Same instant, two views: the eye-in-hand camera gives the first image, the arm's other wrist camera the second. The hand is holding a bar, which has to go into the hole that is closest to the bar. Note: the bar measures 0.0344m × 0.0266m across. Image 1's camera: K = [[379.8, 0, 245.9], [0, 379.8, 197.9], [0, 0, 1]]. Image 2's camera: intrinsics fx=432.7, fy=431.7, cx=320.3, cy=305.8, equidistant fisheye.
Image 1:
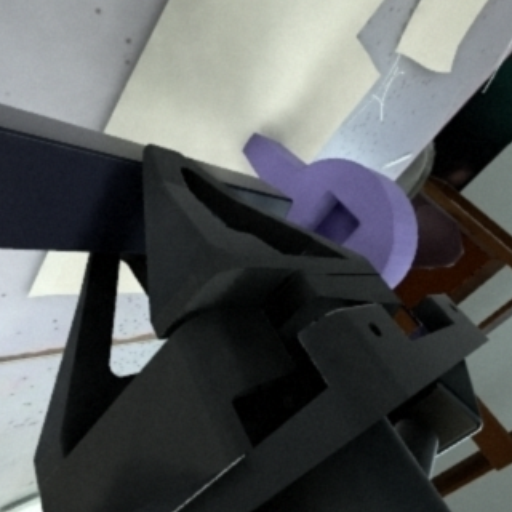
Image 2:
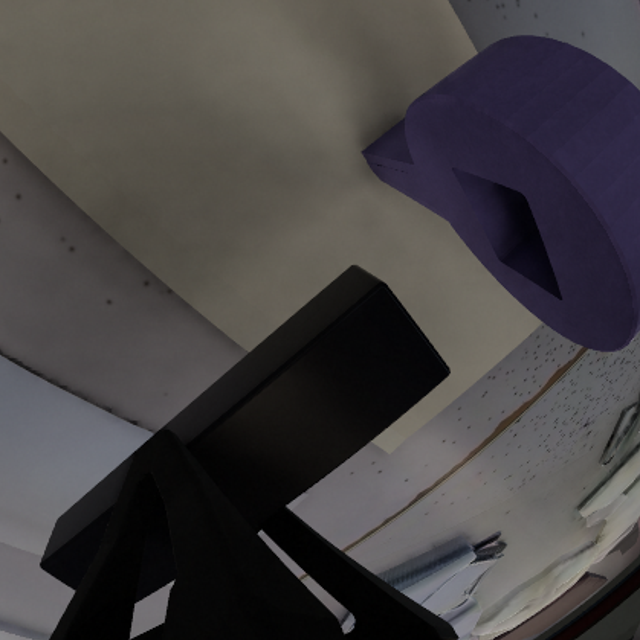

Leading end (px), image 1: (262, 217)
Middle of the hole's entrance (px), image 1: (323, 229)
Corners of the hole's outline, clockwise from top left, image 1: (328, 188), (361, 223), (318, 270), (290, 234)
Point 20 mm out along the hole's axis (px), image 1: (302, 225)
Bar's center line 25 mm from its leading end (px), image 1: (229, 212)
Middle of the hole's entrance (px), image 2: (509, 233)
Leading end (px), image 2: (403, 315)
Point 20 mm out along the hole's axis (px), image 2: (453, 284)
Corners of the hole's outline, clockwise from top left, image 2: (450, 166), (524, 193), (563, 302), (498, 260)
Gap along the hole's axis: 33.6 mm
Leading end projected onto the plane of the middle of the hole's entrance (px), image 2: (489, 239)
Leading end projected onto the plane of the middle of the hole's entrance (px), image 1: (300, 224)

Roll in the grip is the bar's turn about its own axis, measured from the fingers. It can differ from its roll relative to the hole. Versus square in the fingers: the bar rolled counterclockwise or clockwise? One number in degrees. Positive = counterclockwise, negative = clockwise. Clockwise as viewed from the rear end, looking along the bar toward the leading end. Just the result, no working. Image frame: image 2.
15

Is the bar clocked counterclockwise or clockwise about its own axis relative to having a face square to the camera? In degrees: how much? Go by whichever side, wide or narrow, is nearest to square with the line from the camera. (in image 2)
28° clockwise

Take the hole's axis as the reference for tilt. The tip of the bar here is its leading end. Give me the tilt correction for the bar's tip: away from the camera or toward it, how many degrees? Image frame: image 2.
Toward the camera, 3°

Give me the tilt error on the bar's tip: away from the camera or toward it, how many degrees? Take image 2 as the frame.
Away from the camera, 3°

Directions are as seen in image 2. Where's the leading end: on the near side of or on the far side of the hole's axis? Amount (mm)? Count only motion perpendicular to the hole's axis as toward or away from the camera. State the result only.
15.8 mm to the far side

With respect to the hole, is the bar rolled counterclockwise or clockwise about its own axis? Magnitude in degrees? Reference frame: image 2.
13° counterclockwise

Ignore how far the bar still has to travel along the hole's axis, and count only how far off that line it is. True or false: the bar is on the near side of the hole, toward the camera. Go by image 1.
False

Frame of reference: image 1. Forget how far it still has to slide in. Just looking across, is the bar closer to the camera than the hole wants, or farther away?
farther away
